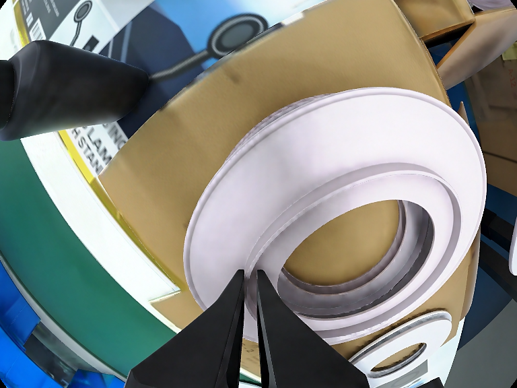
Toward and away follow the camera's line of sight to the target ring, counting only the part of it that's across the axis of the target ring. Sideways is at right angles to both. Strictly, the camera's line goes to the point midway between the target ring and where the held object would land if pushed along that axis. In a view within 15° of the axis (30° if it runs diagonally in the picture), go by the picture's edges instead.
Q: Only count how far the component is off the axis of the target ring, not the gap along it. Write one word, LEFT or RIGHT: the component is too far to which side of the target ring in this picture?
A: LEFT
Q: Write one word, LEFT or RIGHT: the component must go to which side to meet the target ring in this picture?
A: RIGHT
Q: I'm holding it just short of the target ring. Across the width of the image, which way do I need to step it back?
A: To the right.
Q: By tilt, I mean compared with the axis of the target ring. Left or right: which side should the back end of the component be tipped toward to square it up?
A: Right
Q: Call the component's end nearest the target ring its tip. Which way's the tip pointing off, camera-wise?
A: Toward the camera.
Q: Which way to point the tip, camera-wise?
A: Away from the camera.
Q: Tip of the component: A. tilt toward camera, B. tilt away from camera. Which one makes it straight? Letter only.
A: B
